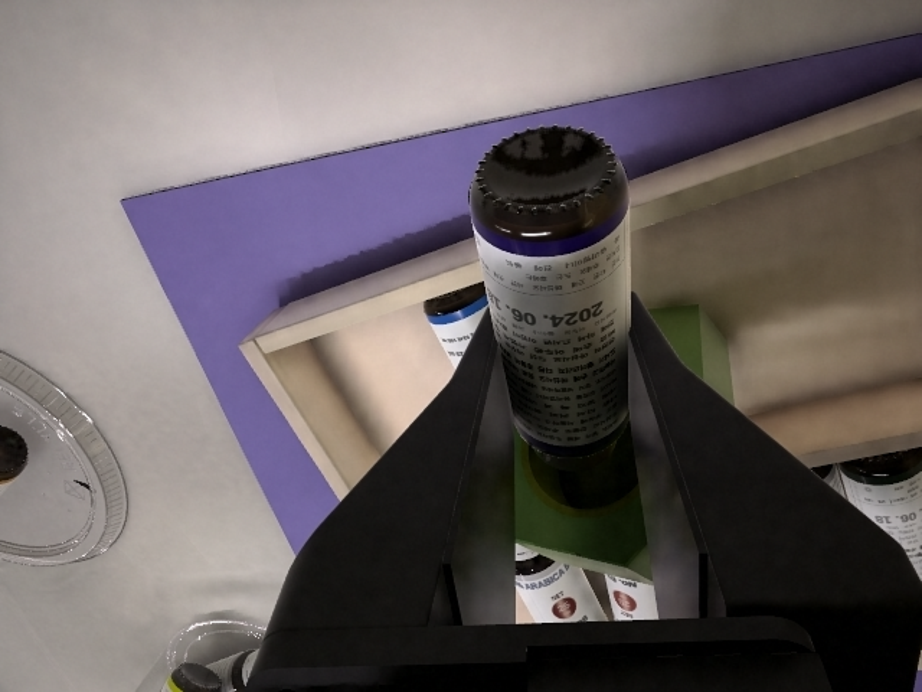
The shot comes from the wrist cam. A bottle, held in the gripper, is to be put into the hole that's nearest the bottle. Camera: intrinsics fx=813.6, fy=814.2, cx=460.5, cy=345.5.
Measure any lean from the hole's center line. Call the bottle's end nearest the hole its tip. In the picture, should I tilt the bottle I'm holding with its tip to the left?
No
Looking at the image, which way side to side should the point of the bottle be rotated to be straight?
Right
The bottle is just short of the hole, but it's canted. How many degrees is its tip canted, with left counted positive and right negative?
+18°
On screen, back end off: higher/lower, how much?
Higher, 15°
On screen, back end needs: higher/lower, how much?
Lower, 15°
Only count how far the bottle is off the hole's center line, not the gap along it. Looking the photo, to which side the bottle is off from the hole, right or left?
Left
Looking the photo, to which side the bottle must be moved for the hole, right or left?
Right
